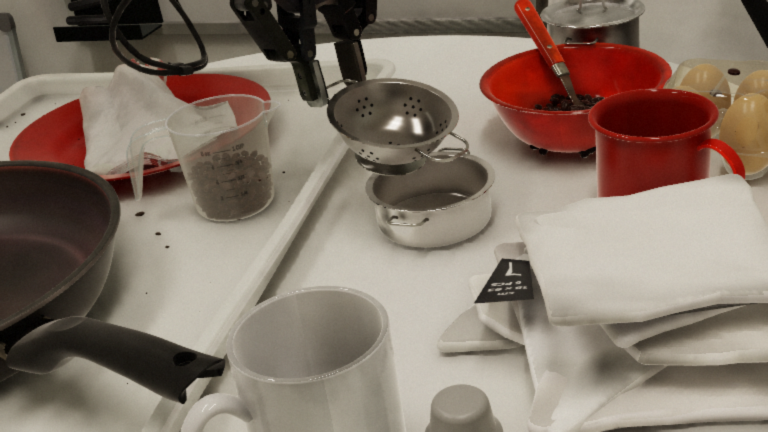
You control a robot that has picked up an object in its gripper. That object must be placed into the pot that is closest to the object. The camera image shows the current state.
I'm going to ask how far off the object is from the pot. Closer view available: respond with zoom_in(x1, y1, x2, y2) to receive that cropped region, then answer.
zoom_in(230, 60, 520, 350)
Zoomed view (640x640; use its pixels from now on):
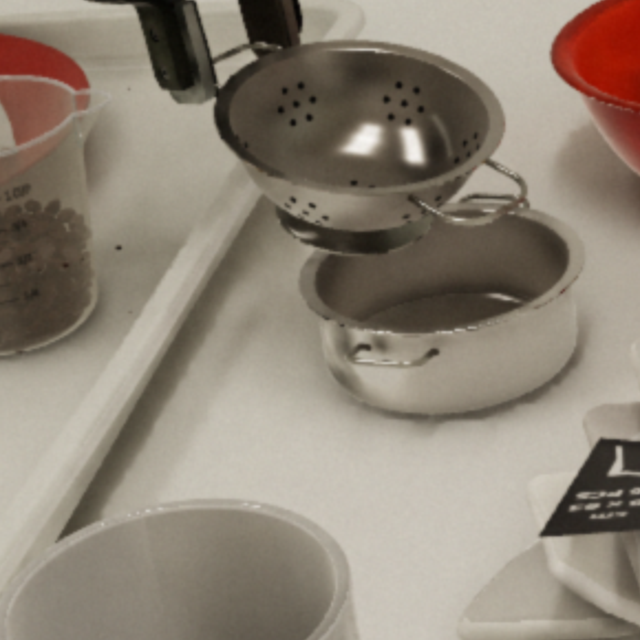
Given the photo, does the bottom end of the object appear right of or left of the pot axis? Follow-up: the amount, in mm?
left, 28 mm
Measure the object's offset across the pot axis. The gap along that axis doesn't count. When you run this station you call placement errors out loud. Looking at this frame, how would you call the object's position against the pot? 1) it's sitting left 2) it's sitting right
1
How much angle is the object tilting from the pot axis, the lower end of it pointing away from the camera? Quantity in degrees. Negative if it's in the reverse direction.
+10
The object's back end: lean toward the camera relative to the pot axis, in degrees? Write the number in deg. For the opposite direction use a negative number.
+10
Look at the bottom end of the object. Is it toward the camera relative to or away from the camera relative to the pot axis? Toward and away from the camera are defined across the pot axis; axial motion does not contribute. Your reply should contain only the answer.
away
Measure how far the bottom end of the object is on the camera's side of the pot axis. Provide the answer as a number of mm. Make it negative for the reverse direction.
-22
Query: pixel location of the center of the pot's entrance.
(440,264)
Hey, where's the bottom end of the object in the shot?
(354,210)
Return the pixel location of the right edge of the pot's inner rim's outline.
(570,246)
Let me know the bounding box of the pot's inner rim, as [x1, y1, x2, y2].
[313, 207, 571, 326]
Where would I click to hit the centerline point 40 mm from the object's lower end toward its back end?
(359,114)
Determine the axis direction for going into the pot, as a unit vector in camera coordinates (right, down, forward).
[0.13, 0.87, 0.47]
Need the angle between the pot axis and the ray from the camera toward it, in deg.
64°
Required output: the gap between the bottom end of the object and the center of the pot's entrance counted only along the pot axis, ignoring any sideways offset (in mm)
15 mm
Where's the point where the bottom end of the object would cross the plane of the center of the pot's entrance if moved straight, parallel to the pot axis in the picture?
(359,246)
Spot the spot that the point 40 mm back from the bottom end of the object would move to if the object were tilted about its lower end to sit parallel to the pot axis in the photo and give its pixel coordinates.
(339,106)
